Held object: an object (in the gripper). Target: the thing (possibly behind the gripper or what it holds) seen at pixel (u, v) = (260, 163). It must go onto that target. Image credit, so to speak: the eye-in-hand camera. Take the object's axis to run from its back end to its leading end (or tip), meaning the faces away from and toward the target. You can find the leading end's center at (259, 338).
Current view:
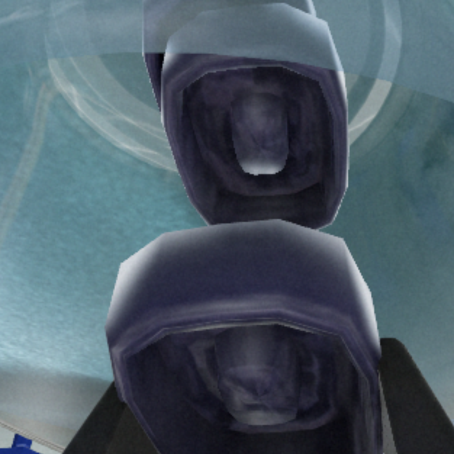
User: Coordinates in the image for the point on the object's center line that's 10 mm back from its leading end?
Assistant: (258, 404)
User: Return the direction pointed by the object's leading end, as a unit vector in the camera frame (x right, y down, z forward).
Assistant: [0.02, -0.66, 0.75]
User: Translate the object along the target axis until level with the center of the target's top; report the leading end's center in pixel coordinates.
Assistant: (262, 165)
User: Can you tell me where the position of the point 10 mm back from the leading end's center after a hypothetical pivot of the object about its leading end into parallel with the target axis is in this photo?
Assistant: (258, 409)
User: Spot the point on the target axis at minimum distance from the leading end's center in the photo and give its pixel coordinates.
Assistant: (256, 337)
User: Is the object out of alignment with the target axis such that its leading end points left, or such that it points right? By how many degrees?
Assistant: 0°
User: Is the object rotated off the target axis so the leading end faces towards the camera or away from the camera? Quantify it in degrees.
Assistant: Away, 9°
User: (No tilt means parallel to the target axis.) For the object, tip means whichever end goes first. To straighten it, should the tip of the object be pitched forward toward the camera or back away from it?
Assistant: The tip should be pitched forward toward the camera.
